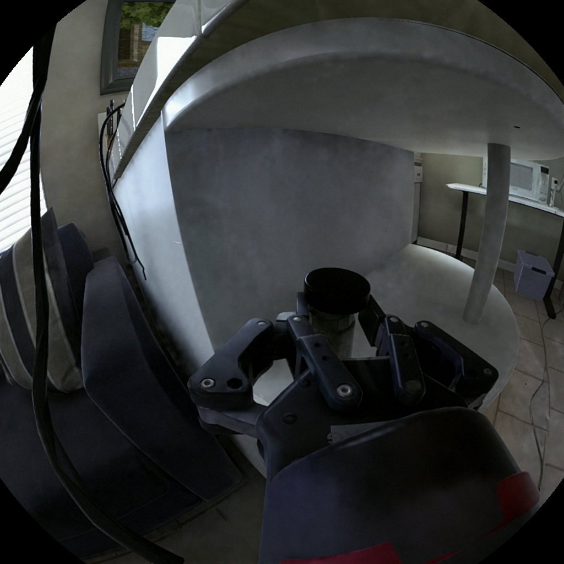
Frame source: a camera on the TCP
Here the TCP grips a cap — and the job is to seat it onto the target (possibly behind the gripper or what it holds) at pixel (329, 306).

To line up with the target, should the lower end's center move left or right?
left
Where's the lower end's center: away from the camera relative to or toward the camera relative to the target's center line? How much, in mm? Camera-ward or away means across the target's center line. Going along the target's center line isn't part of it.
toward, 16.4 mm
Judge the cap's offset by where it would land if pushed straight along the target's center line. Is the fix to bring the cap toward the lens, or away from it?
Away from the lens, 16.4 mm.
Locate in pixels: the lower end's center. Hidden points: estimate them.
(335, 296)
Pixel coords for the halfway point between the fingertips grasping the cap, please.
(332, 305)
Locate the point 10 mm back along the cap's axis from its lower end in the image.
(337, 283)
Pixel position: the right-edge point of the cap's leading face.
(367, 299)
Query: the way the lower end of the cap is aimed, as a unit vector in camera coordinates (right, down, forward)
[-0.02, 0.88, 0.47]
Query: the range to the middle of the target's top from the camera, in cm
18.8 cm
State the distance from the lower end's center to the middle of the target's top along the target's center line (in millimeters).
19.3 mm
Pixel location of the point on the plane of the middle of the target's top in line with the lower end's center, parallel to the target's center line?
(335, 318)
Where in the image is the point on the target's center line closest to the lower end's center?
(330, 284)
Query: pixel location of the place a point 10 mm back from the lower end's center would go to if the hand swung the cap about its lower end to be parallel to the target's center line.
(336, 283)
